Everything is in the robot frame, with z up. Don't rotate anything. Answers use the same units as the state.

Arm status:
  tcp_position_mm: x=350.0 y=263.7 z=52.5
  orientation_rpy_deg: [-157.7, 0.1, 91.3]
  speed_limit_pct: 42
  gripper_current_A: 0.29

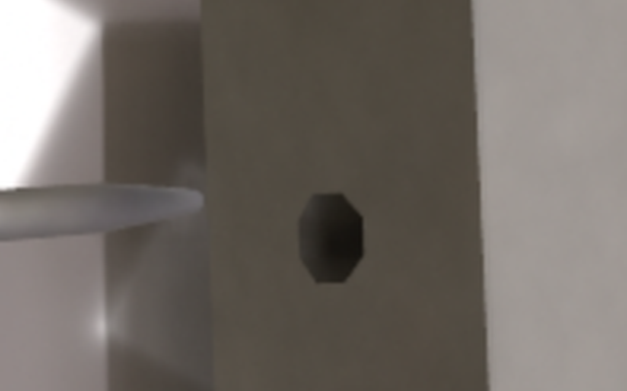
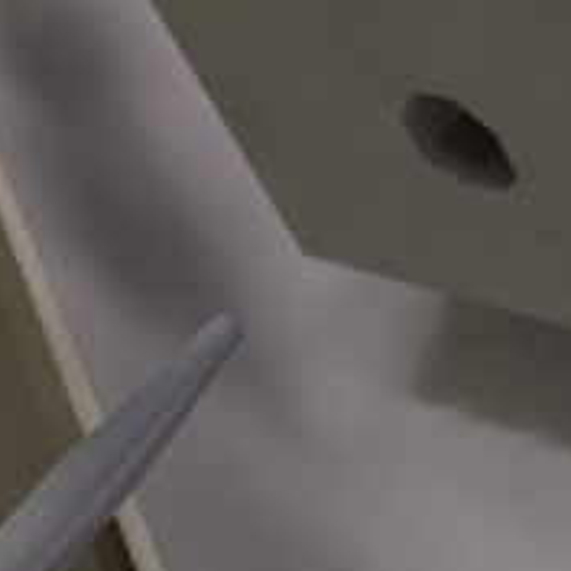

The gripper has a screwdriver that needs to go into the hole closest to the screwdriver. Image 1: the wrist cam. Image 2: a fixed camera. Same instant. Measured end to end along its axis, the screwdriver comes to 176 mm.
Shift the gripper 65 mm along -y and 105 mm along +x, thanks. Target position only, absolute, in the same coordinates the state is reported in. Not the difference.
x=455.0 y=198.7 z=52.5
